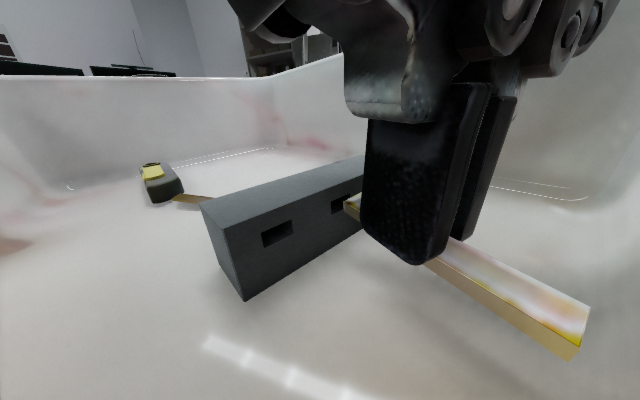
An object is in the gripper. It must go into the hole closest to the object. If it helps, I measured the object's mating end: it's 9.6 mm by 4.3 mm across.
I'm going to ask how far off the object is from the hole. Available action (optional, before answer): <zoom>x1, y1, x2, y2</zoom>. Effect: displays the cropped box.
<zoom>290, 160, 390, 260</zoom>
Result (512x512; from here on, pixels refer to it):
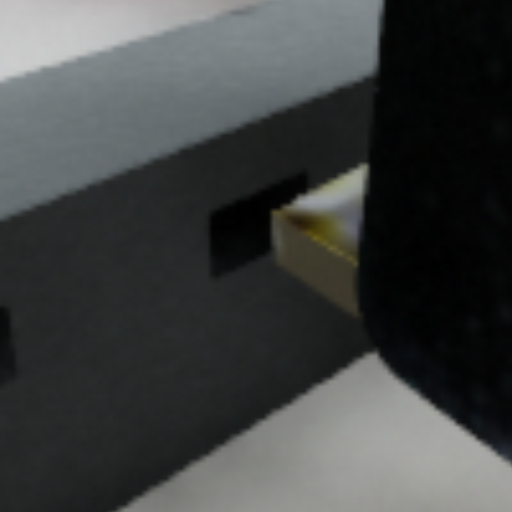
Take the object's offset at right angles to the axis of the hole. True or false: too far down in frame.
False
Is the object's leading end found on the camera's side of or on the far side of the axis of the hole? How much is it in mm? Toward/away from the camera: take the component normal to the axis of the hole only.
far side, 0.3 mm
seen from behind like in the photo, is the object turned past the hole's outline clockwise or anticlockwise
anticlockwise
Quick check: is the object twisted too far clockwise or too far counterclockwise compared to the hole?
counterclockwise
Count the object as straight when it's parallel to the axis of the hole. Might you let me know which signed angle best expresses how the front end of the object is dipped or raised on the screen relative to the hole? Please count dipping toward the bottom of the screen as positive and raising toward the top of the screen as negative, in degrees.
-8°
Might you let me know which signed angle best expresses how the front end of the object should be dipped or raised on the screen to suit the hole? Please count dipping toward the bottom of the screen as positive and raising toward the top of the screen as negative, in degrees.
+8°
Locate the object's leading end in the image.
[321, 209]
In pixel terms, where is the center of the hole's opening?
[261, 223]
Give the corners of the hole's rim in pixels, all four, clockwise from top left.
[208, 213], [308, 169], [309, 232], [212, 280]
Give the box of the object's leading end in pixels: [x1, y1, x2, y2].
[265, 159, 372, 260]
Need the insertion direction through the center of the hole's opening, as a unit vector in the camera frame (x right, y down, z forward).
[-0.66, -0.26, 0.71]
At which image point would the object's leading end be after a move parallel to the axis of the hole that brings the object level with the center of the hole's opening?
[274, 193]
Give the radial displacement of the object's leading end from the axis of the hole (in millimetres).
2.5 mm
